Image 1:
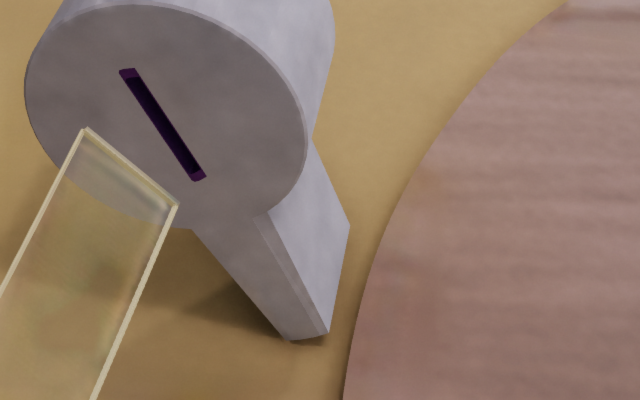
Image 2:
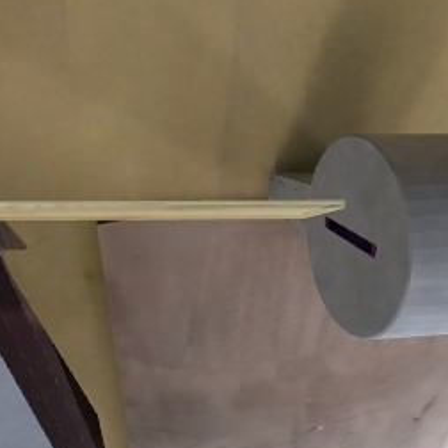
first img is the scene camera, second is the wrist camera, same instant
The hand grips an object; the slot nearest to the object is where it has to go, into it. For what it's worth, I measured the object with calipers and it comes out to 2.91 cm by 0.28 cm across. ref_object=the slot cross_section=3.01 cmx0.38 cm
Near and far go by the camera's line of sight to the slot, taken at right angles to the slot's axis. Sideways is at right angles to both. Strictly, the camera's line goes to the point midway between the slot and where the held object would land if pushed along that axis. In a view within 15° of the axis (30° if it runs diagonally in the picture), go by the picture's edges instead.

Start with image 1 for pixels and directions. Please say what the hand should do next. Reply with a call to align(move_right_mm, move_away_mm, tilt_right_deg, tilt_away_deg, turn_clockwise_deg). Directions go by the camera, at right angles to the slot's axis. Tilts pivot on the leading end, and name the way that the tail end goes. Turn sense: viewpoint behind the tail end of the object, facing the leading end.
align(3.4, -8.2, 1, -1, 22)
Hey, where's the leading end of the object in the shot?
[132, 163]
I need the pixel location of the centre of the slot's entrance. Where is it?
[164, 126]
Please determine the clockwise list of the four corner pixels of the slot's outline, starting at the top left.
[124, 79], [138, 75], [201, 171], [188, 174]
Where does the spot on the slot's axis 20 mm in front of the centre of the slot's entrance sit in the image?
[140, 183]
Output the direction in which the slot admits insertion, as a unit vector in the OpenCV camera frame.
[0.16, -0.68, 0.72]
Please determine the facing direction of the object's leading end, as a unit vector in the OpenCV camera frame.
[0.19, -0.67, 0.72]
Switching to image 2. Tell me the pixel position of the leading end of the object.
[326, 209]
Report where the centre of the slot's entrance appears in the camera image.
[347, 235]
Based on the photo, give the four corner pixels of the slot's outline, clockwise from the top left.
[328, 217], [372, 243], [371, 255], [327, 227]
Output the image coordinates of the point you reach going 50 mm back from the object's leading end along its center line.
[181, 210]
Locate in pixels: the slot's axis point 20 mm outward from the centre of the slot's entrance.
[291, 237]
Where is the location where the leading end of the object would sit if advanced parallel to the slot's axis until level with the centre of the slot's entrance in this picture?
[345, 209]
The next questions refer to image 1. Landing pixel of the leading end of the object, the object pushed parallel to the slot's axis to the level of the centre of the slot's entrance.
[141, 143]
